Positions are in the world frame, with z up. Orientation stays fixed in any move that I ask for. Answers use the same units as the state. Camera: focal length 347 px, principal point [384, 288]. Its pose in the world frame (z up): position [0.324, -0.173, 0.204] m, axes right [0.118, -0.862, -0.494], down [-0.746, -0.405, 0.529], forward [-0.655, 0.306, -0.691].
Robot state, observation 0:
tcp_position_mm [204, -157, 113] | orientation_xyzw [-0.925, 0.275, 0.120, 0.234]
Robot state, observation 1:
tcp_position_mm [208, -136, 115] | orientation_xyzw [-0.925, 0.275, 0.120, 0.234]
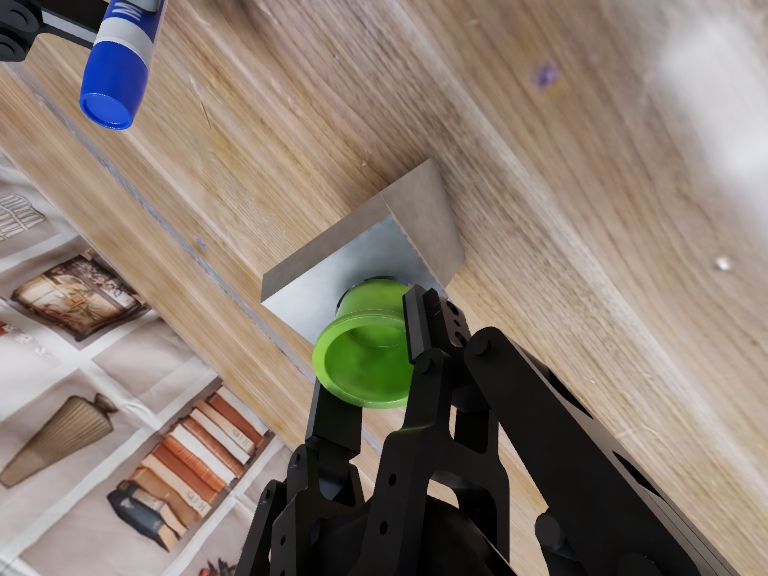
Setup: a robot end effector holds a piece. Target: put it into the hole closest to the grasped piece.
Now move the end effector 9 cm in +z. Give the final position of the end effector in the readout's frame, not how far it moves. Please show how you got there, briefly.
Now at [208, -136, 115]
Move by [0, 0, 90]
x: 208 + 0 = 208
y: -136 + 0 = -136
z: 115 + 90 = 205
Answer: [208, -136, 205]

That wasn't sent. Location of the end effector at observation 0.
[204, -157, 113]

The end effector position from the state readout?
[208, -136, 115]
